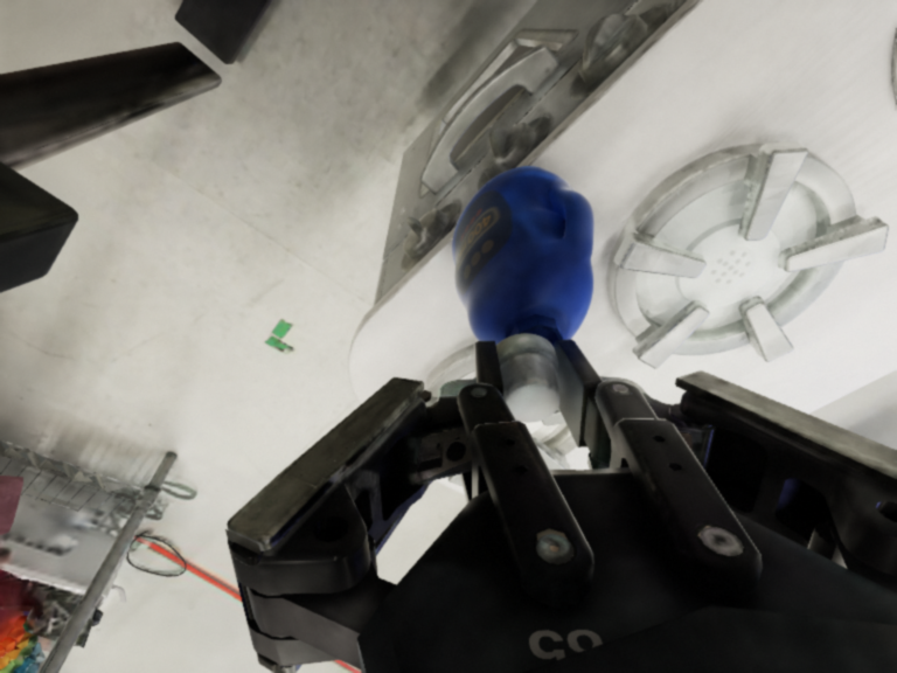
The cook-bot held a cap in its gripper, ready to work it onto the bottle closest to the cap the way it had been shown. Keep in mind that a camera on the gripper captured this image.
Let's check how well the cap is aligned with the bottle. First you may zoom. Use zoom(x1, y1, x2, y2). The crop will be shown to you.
zoom(430, 310, 590, 470)
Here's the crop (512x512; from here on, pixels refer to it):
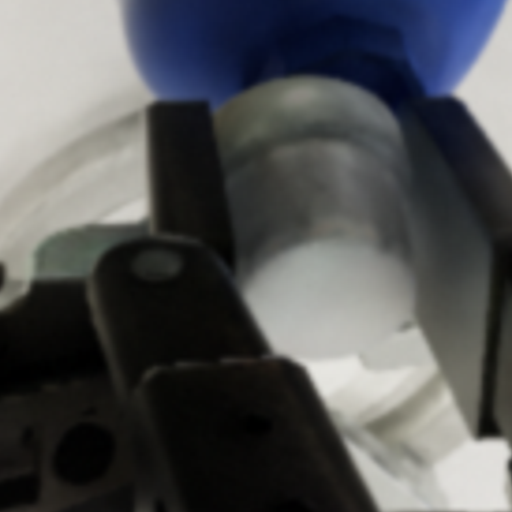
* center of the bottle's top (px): (347, 117)
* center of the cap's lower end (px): (295, 157)
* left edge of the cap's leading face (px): (191, 181)
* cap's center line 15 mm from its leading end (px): (315, 246)
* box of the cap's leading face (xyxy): [189, 73, 402, 235]
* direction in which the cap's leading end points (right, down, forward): [-0.02, -0.60, 0.80]
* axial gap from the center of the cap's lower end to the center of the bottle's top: 2.4 mm
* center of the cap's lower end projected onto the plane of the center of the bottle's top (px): (292, 144)
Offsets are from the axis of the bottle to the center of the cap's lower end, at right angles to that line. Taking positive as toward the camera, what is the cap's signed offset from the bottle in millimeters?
-2.1 mm
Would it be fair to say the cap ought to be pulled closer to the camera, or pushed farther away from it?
pulled
